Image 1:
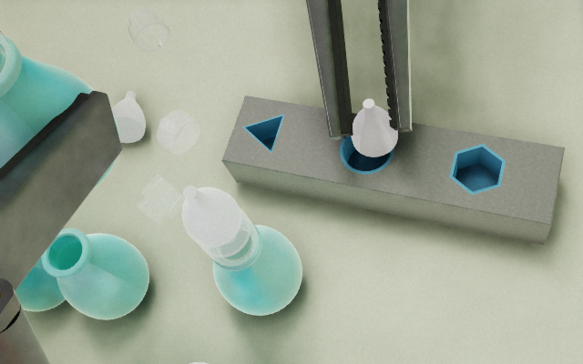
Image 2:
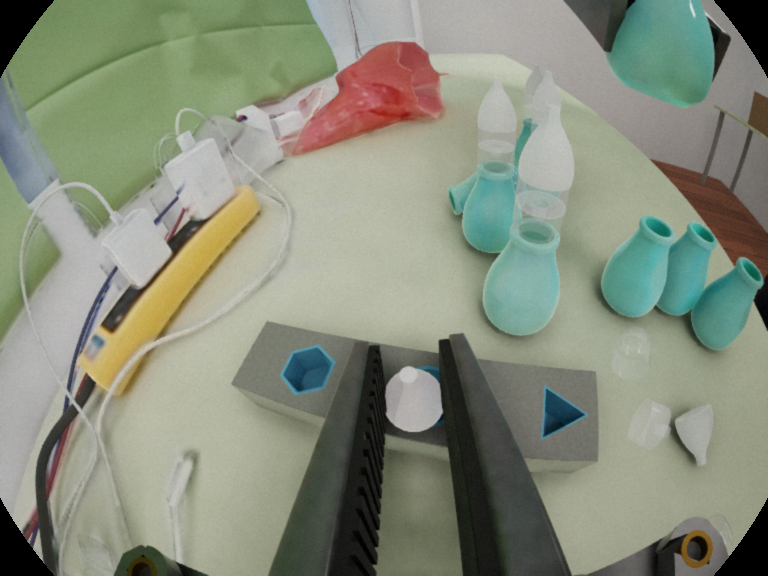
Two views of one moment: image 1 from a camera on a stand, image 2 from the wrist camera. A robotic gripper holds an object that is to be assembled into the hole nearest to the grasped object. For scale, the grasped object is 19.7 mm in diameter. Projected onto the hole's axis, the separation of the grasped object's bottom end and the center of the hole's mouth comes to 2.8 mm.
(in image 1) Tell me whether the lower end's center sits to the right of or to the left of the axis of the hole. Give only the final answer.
right

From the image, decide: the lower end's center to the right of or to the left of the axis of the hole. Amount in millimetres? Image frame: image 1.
right, 4.6 mm

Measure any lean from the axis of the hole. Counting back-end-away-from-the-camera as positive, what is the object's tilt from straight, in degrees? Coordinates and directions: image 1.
4 degrees

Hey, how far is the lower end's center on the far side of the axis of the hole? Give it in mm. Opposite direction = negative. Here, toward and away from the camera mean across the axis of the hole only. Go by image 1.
3.1

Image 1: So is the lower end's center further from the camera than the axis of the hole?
yes
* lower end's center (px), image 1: (375, 137)
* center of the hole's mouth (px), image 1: (366, 149)
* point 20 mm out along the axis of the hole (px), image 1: (361, 127)
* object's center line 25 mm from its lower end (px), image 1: (368, 105)
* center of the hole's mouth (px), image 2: (426, 395)
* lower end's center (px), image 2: (414, 404)
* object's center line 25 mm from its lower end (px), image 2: (408, 375)
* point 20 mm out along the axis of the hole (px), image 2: (424, 369)
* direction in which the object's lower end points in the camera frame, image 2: [0.15, 0.63, 0.76]
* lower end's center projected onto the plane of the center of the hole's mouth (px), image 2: (415, 406)
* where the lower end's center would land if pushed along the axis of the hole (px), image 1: (375, 140)
